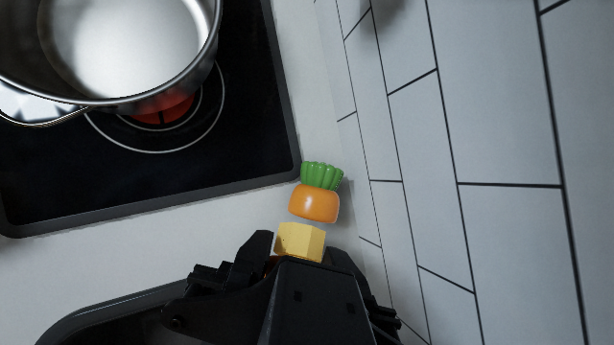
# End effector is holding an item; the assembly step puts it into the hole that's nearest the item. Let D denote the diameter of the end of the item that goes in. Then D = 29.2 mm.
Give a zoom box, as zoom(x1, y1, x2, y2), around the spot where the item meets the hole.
zoom(260, 200, 360, 300)
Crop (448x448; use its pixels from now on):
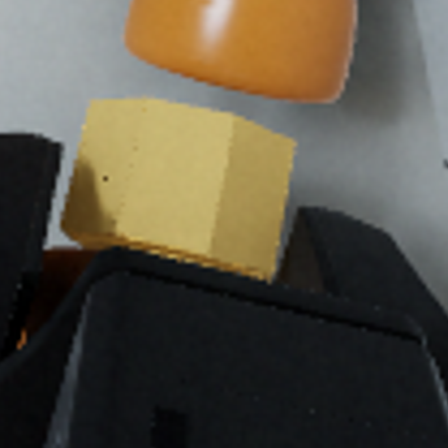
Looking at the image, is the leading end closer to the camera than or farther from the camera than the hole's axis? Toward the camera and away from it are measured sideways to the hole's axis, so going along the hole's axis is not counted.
Closer
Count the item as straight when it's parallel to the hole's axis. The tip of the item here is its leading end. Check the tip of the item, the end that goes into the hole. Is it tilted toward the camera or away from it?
Away from it
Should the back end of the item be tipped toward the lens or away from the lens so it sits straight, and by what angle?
Away from the lens, 21°
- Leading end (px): [192, 129]
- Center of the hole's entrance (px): [228, 77]
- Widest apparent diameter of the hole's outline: 190 px
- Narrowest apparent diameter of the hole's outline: 21 px
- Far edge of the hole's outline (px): [230, 67]
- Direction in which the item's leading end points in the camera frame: [0.20, -0.89, 0.41]
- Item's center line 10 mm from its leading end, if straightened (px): [176, 198]
